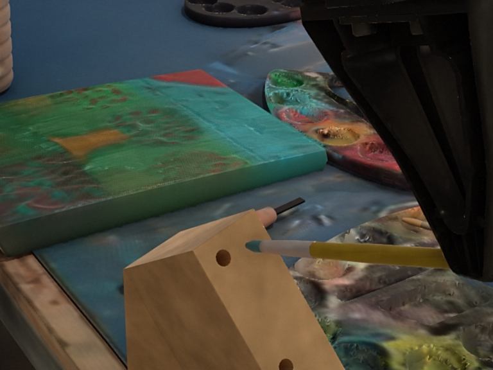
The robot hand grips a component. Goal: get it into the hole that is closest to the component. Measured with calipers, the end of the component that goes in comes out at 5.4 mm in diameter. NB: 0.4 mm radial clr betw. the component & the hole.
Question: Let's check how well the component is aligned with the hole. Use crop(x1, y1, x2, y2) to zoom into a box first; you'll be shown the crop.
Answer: crop(190, 200, 300, 310)
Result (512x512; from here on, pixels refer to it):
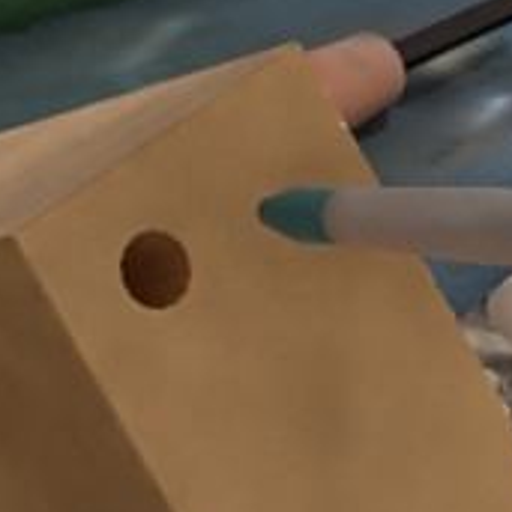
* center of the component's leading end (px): (266, 211)
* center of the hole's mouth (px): (155, 269)
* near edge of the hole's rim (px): (121, 278)
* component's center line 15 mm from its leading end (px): (368, 218)
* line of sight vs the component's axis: 29.5°
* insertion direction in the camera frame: [-0.49, 0.18, 0.85]
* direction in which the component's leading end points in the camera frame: [-0.49, 0.02, 0.87]
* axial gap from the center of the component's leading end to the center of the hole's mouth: 11 mm
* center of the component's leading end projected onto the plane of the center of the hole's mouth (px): (194, 229)
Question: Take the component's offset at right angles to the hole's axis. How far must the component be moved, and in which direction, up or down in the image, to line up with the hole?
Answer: 2 mm down
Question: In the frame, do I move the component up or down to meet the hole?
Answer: down
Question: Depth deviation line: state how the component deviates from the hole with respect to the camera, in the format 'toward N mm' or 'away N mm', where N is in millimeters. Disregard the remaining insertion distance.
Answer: away 4 mm
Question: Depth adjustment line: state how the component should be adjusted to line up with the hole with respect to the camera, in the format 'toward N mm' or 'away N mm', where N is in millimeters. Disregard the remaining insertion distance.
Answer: toward 4 mm
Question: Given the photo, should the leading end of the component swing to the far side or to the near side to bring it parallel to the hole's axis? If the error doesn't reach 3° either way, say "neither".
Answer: neither
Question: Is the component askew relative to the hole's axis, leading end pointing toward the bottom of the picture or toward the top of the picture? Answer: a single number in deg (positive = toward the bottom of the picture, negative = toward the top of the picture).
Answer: -8.8
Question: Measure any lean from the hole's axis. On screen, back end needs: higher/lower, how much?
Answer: Higher, 8.8°
